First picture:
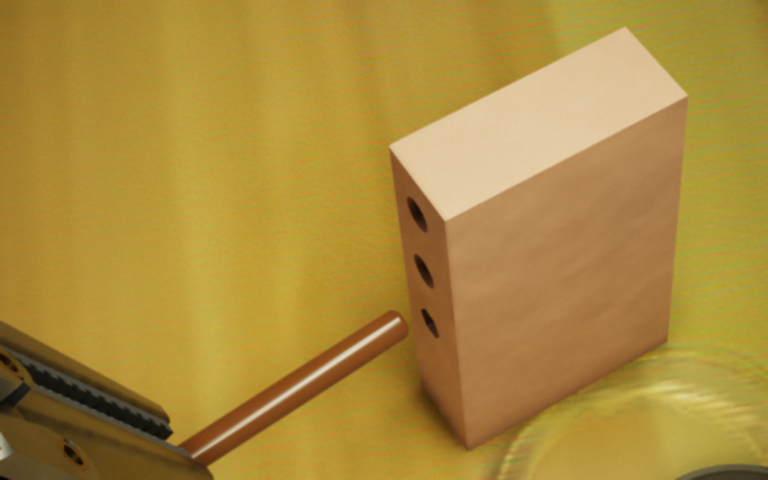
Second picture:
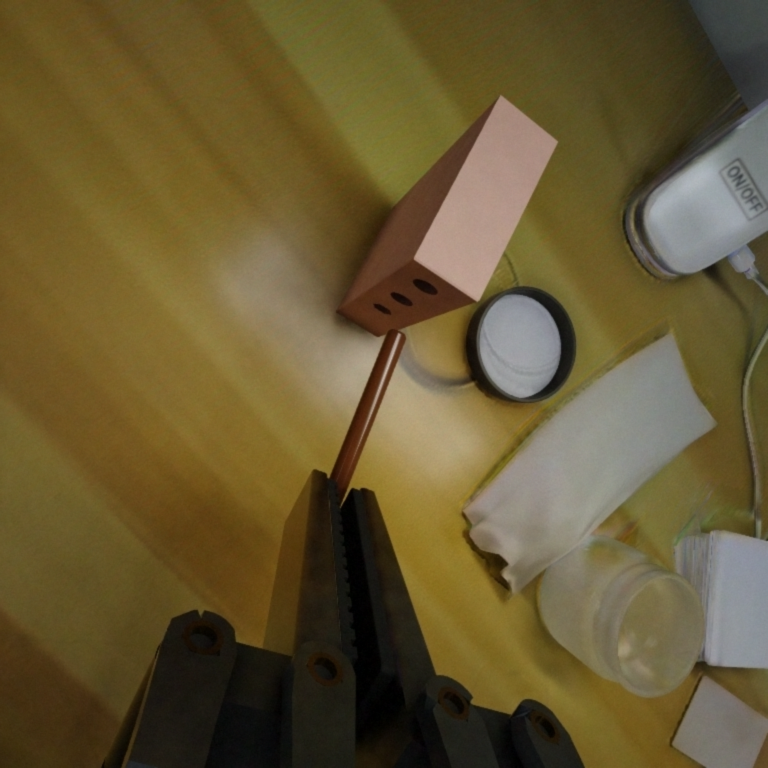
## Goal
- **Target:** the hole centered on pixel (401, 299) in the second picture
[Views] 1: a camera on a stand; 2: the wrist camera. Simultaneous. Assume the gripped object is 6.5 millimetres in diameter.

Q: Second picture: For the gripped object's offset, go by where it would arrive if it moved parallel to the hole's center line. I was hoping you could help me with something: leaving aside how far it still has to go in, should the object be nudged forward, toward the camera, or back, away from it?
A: forward
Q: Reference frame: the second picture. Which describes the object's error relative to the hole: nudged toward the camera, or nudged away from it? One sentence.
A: It's nudged away from the camera.
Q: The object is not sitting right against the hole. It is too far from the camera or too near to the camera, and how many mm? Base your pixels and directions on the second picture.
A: Too far from the camera, by 5.5 mm.
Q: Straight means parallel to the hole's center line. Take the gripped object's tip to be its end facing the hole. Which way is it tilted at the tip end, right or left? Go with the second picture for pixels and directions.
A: left
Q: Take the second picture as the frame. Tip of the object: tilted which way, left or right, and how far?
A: 5.9° to the left
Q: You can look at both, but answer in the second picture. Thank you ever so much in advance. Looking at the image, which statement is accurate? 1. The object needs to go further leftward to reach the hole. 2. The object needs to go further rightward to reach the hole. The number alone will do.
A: 1
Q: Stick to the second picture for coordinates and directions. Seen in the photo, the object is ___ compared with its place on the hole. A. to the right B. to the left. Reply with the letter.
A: A
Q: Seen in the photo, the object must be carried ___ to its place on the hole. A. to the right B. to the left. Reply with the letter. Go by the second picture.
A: B
